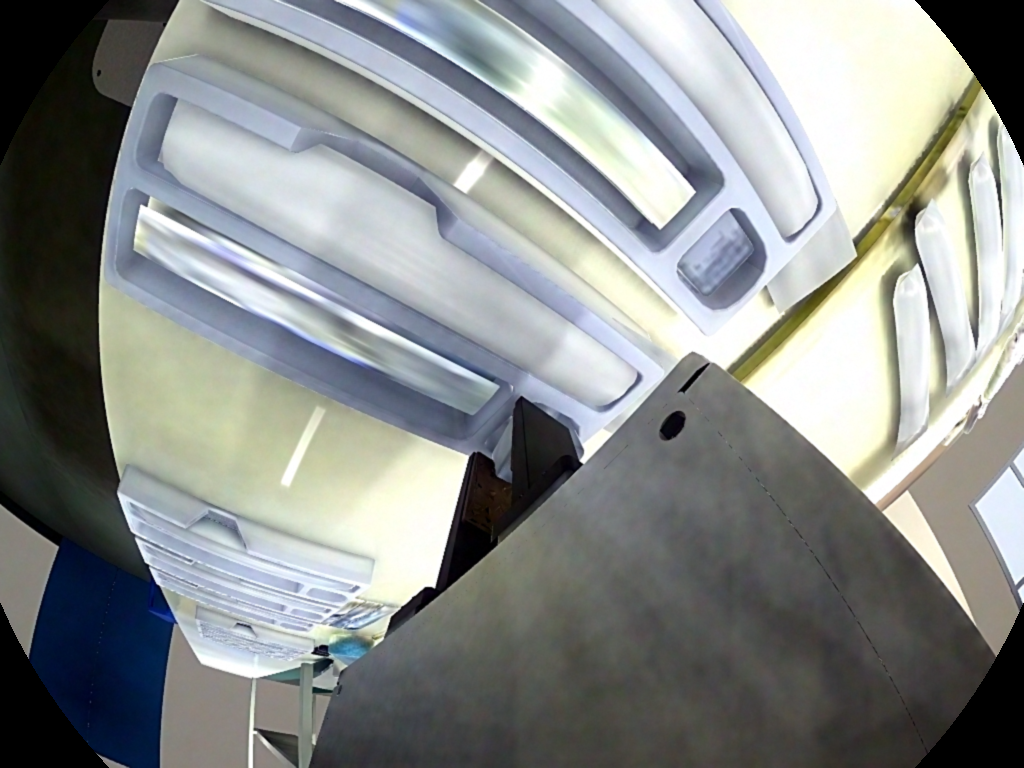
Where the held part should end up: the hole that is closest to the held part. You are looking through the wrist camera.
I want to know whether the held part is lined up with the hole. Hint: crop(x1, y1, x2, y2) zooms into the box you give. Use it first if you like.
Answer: crop(440, 340, 640, 540)
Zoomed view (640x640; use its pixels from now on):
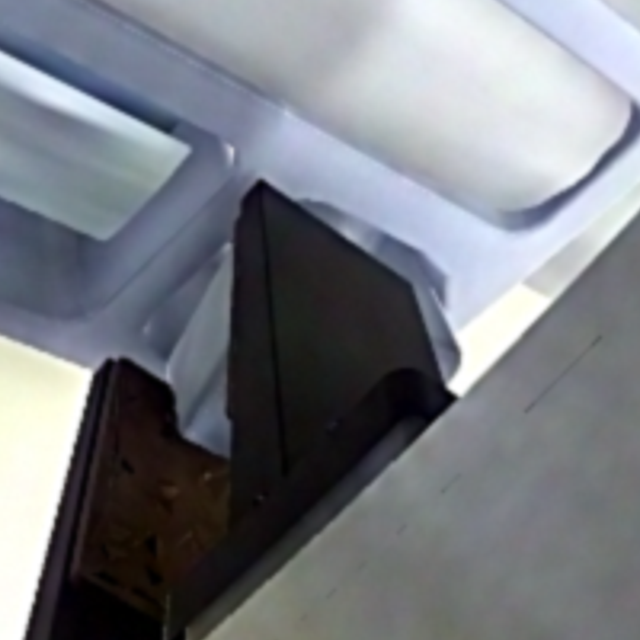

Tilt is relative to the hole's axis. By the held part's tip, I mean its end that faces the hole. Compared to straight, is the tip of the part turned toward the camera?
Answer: No

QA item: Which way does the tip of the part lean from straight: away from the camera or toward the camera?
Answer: The tip leans 11° away from the camera.

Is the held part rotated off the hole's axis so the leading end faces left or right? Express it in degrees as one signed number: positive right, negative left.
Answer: -3

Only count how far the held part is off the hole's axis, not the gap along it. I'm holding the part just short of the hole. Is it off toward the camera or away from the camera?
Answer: It's off toward the camera.

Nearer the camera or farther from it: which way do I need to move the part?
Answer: Farther from it.
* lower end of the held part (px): (298, 325)
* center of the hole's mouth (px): (298, 313)
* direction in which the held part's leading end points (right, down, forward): [-0.14, -0.49, 0.86]
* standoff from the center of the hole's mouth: 4.7 mm
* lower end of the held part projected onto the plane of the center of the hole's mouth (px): (293, 300)
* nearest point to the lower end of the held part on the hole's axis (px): (304, 337)
